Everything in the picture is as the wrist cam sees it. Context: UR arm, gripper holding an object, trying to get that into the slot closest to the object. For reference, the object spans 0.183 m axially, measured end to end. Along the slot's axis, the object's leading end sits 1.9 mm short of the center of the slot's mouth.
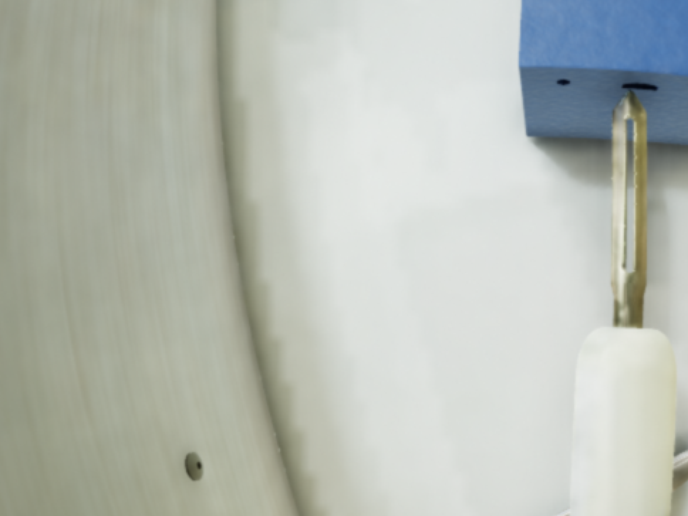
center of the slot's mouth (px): (640,86)
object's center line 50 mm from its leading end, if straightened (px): (629,255)
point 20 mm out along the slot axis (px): (641,148)
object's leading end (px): (630,90)
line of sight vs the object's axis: 66°
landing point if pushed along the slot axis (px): (630,84)

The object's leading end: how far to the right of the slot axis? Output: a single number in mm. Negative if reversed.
-3.0

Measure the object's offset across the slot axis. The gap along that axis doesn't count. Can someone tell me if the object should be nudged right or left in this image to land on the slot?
It should be nudged right.

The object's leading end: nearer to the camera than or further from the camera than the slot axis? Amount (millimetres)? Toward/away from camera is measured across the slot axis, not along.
nearer, 1.2 mm
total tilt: 1°
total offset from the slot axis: 3.3 mm
